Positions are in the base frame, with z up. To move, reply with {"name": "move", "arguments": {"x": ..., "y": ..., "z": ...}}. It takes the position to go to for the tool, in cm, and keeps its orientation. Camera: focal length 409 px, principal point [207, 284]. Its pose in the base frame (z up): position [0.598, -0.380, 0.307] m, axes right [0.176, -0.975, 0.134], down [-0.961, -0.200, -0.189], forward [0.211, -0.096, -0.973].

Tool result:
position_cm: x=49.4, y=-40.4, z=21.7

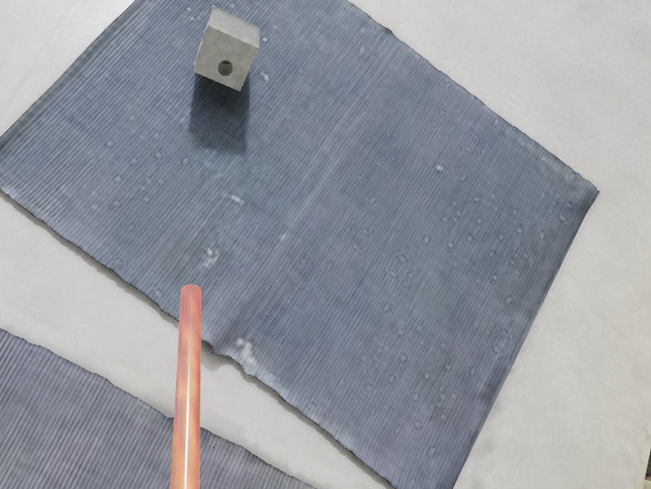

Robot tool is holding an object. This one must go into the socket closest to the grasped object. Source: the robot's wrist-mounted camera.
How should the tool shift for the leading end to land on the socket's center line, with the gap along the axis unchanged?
{"name": "move", "arguments": {"x": 49.5, "y": -40.4, "z": 22.0}}

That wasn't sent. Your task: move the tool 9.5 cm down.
{"name": "move", "arguments": {"x": 49.4, "y": -40.4, "z": 12.2}}
